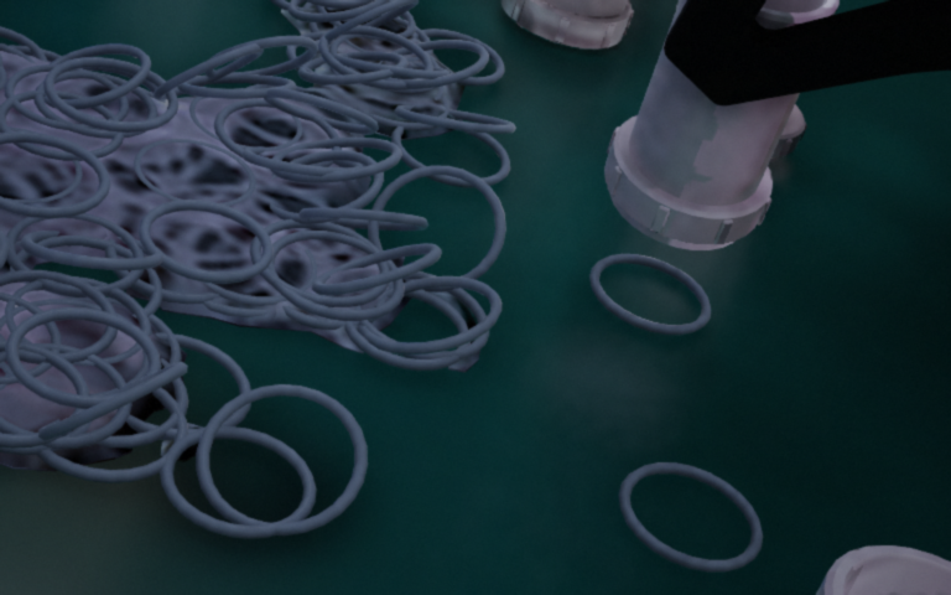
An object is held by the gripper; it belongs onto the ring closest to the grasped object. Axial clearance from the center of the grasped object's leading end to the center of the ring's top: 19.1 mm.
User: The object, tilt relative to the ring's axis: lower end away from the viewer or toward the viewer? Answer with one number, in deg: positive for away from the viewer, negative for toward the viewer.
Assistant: 9
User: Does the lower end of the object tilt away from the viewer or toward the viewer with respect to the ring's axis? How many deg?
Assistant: Away, 9 deg
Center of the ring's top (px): (652, 289)
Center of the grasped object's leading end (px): (677, 203)
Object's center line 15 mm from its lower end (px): (702, 140)
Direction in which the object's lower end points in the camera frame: [-0.22, 0.70, 0.67]
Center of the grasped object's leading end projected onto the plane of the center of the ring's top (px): (643, 286)
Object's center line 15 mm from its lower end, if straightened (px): (704, 134)
